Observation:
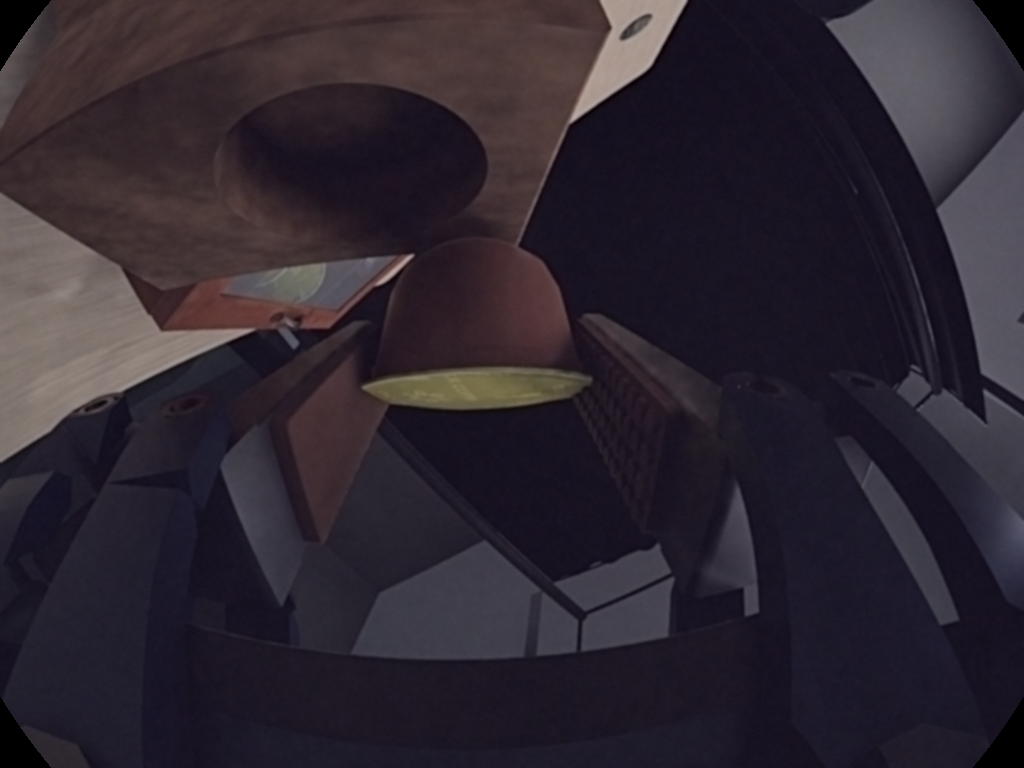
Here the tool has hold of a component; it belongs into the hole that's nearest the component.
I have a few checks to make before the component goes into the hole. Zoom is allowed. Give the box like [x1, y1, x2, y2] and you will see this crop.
[40, 0, 670, 630]
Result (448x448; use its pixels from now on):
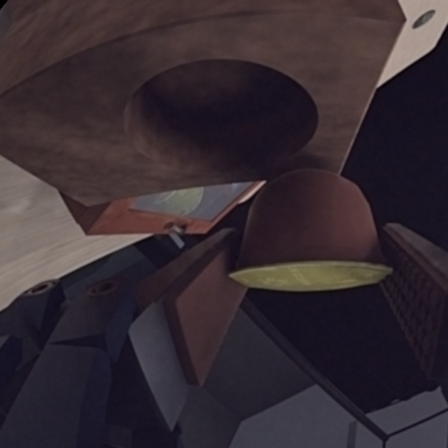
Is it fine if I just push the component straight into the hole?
No. Swing the component's rear end 4° right and 3° away from the camera, pivoting on its leading end. Move the component 26 mm left and 31 mm toward the camera. Then push it straight in.
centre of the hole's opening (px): (219, 130)
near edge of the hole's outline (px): (201, 60)
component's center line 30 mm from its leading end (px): (310, 267)
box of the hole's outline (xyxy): [123, 58, 318, 172]
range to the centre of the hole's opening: 7.7 cm
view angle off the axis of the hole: 56°
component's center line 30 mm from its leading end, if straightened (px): (316, 267)
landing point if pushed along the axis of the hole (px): (308, 176)
